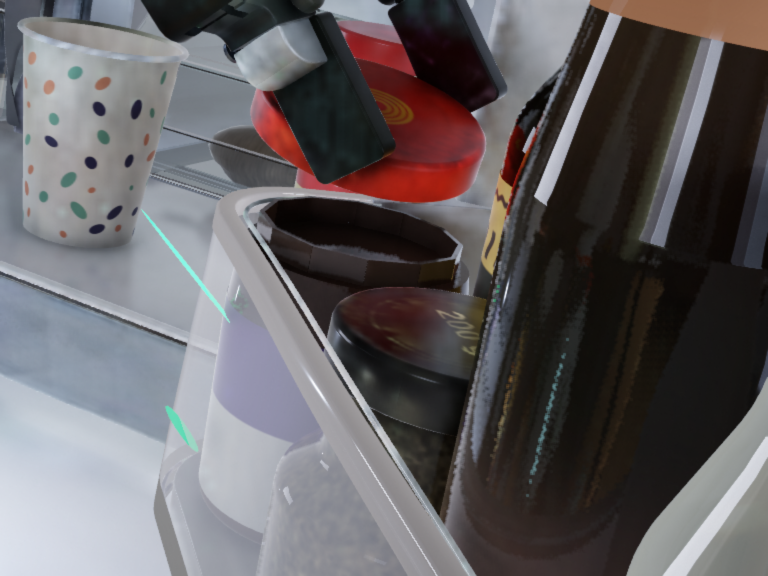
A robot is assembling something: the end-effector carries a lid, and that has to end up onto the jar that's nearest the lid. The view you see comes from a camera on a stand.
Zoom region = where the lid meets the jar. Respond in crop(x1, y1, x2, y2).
crop(100, 0, 570, 470)
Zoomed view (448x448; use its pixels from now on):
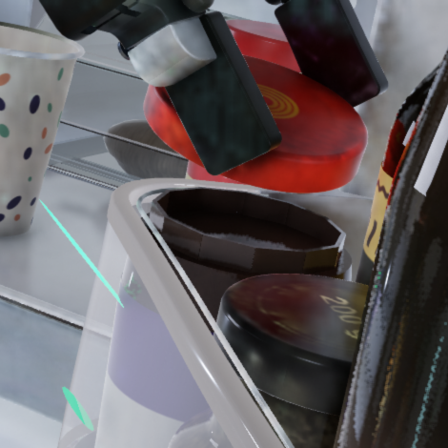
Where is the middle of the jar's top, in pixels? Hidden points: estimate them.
(250, 216)
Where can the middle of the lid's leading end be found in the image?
(252, 134)
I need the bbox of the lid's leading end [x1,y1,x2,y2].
[143, 81, 358, 194]
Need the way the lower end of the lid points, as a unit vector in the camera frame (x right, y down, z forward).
[-0.29, 0.81, 0.51]
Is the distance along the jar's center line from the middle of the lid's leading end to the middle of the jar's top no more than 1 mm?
no
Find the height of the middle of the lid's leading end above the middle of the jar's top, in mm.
23.9
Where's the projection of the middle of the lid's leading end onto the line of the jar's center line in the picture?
(267, 137)
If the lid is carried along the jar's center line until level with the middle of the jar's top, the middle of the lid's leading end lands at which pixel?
(235, 213)
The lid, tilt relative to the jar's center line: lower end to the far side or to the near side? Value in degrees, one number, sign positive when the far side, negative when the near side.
13
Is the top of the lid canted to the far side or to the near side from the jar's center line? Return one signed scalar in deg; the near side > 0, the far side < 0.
13
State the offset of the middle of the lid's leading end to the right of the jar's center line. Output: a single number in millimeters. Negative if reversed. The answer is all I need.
-4.5
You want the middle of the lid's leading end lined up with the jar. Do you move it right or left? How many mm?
4.5 mm right
